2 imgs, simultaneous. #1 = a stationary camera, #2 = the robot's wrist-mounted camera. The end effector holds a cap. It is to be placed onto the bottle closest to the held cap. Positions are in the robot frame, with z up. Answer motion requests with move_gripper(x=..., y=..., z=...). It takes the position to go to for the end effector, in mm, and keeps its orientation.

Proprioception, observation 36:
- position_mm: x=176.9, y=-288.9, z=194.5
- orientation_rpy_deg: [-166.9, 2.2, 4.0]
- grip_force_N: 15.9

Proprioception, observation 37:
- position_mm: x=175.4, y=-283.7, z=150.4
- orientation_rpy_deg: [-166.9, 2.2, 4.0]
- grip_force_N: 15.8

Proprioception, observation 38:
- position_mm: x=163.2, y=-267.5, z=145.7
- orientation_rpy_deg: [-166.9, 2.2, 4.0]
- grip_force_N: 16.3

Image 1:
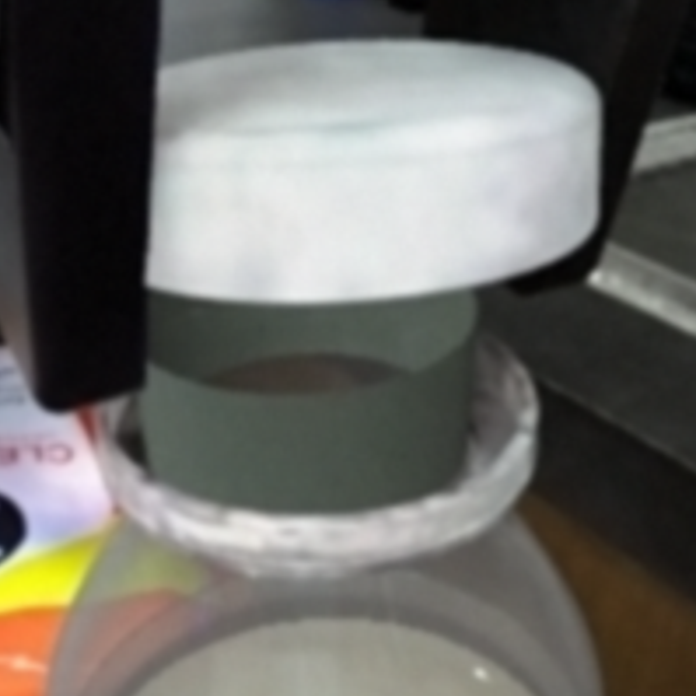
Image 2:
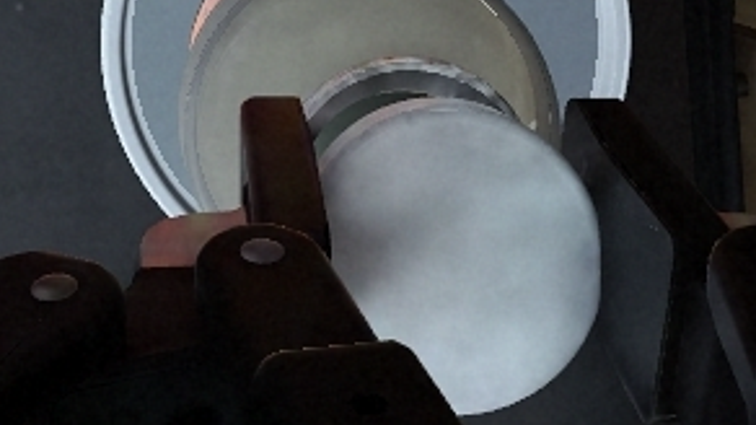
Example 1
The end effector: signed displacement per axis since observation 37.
x=-12.2, y=16.2, z=-4.7

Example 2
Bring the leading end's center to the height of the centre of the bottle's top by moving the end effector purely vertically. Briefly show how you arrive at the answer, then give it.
Now at x=163.2, y=-267.5, z=145.7
Move by x=0.0, y=0.0, z=-15.1
x: 163.2 + 0.0 = 163.2
y: -267.5 + 0.0 = -267.5
z: 145.7 - 15.1 = 130.6
Final answer: move_gripper(x=163.2, y=-267.5, z=130.6)
